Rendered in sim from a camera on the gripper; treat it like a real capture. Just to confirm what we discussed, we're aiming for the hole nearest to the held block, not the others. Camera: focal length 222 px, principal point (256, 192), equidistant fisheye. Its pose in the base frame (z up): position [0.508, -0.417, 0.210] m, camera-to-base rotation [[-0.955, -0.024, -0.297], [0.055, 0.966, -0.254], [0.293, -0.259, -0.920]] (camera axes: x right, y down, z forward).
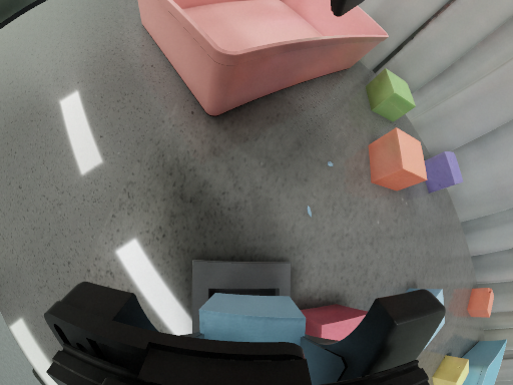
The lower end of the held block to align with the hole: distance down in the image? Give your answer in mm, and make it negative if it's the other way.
0.3
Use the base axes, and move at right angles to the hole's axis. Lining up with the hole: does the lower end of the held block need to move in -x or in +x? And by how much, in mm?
+x, 0.5 mm
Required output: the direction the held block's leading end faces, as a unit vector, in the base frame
[-0.28, 0.02, -0.96]
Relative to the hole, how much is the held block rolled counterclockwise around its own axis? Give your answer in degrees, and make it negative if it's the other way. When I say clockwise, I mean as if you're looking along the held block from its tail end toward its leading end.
-1
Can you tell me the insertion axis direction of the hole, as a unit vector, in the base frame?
[0.00, 0.00, -1.00]
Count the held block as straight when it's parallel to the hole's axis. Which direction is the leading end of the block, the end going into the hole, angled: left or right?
right
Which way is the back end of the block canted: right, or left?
It's canted left.
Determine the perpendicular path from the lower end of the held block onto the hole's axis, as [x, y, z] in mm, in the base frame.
[0.5, 0.3, 0.0]
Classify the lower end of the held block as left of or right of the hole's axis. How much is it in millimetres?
right, 0.5 mm
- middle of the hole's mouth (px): (244, 322)
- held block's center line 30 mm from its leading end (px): (250, 341)
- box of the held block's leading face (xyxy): [214, 292, 289, 358]
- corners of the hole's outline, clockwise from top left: (208, 288), (279, 287), (277, 348), (209, 354)
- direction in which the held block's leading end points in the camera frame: [-0.01, 0.27, 0.96]
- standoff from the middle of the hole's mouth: 19.3 mm
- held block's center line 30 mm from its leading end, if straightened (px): (262, 340)
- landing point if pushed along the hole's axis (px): (245, 321)
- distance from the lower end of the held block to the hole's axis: 0.6 mm
